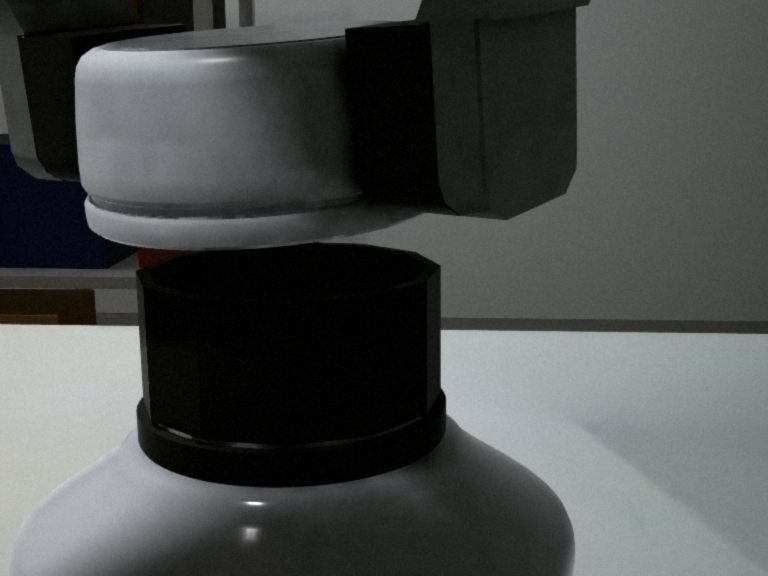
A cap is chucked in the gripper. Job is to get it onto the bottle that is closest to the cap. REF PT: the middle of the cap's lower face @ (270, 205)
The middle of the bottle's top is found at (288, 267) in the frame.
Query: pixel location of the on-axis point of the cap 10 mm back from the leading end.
(262, 116)
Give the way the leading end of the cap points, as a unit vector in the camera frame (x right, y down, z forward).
[0.07, 0.96, 0.28]
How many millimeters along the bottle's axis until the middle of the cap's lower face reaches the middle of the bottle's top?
7.1 mm
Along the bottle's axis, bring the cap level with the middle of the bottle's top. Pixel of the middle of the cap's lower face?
(272, 267)
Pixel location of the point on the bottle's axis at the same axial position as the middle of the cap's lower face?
(287, 205)
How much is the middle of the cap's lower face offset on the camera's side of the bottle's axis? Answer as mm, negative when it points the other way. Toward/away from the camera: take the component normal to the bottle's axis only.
-0.3
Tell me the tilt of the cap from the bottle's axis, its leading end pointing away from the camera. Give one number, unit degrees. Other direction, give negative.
4
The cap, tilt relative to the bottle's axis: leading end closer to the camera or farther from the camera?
Farther
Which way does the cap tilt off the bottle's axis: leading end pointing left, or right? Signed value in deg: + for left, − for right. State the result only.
-4
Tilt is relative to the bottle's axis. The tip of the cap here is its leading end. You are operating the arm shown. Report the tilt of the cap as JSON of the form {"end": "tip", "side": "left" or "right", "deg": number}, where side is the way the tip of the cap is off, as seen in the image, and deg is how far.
{"end": "tip", "side": "right", "deg": 4}
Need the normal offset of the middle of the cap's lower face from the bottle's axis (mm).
1.8
